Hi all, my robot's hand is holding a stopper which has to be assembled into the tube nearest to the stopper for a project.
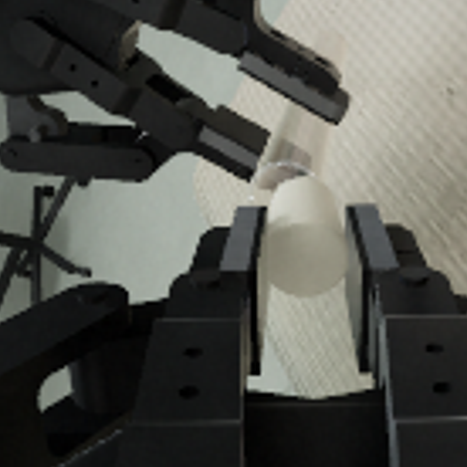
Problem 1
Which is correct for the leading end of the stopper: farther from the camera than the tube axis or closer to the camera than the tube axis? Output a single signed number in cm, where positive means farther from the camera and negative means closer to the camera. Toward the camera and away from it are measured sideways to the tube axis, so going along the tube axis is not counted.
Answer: -0.21

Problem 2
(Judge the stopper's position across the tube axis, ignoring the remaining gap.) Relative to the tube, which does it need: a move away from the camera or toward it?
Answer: away

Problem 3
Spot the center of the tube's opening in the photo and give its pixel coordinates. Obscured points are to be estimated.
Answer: (285, 197)

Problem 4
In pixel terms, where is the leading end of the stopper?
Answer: (303, 205)

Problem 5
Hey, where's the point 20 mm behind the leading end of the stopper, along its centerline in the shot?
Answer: (304, 240)

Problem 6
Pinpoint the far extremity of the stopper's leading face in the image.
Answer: (295, 233)

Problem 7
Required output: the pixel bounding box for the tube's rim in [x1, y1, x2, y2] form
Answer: [252, 166, 318, 227]

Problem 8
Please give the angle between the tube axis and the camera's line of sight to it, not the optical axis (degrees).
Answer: 24

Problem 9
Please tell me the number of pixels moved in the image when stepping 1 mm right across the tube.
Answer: 3.8

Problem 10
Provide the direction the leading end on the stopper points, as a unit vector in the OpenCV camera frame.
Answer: [0.02, -0.27, 0.96]

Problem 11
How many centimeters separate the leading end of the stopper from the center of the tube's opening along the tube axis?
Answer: 0.62 cm

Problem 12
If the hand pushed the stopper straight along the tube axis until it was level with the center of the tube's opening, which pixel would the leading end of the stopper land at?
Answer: (305, 195)
